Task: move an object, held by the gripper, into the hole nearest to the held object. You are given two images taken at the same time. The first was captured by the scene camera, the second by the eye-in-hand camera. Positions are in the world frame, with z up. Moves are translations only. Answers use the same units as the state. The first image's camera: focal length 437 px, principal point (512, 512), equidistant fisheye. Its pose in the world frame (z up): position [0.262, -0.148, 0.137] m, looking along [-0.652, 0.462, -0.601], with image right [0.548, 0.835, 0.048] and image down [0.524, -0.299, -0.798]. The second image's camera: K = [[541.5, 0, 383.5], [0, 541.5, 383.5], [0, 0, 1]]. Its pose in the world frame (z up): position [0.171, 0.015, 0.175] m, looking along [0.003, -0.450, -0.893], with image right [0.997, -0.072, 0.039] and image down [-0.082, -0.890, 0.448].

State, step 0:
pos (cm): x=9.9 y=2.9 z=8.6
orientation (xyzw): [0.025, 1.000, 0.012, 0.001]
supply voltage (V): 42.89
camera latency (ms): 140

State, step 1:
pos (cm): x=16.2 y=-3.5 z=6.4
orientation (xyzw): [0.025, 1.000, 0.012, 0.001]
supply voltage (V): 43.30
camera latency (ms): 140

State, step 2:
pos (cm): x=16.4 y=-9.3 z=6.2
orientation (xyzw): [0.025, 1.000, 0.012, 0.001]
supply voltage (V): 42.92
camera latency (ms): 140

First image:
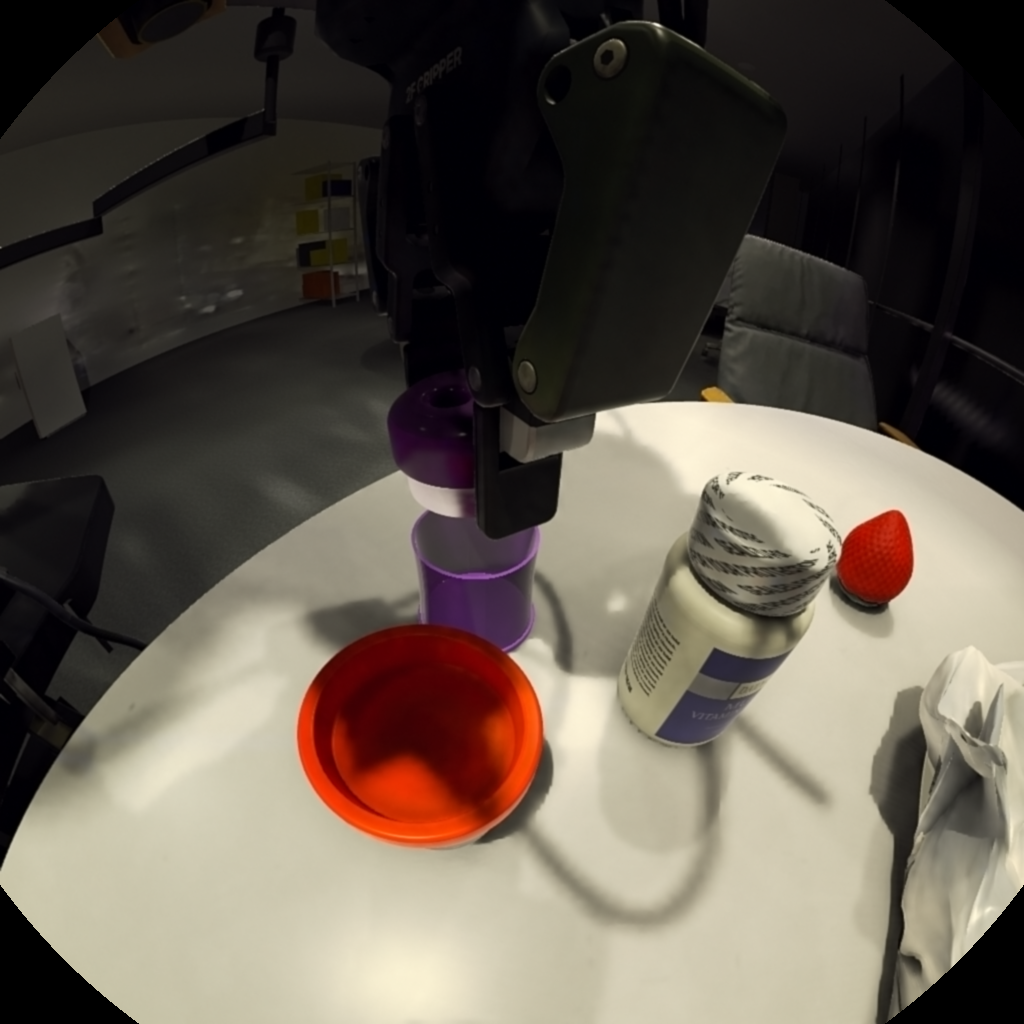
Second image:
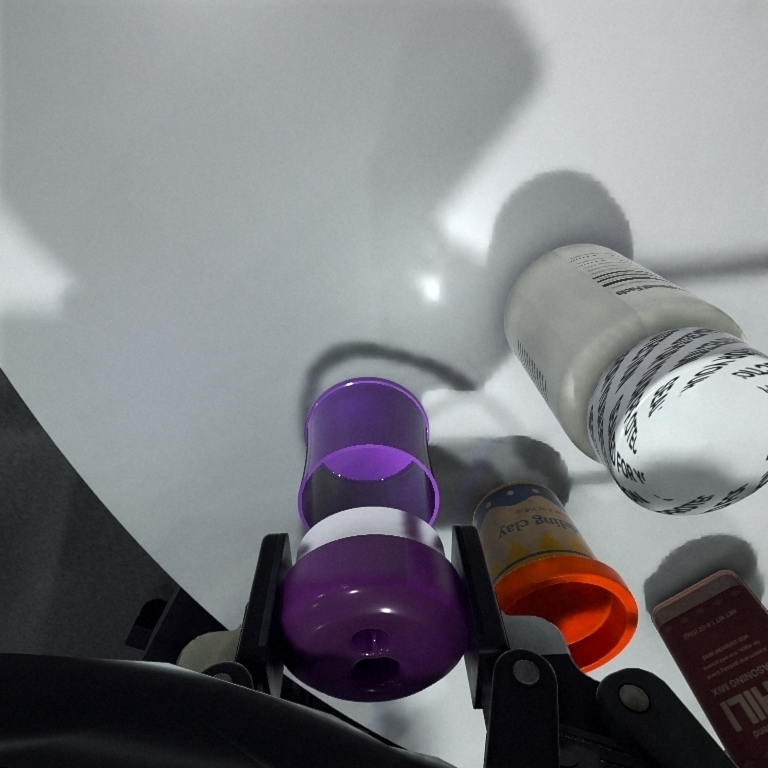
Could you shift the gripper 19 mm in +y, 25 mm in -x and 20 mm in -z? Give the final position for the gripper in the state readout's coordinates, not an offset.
x=13.9 y=-7.4 z=4.2
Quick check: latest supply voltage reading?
42.92 V
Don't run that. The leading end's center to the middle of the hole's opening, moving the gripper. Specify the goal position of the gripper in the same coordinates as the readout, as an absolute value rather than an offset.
x=16.4 y=-9.3 z=3.9
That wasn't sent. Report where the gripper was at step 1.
x=16.2 y=-3.5 z=6.4
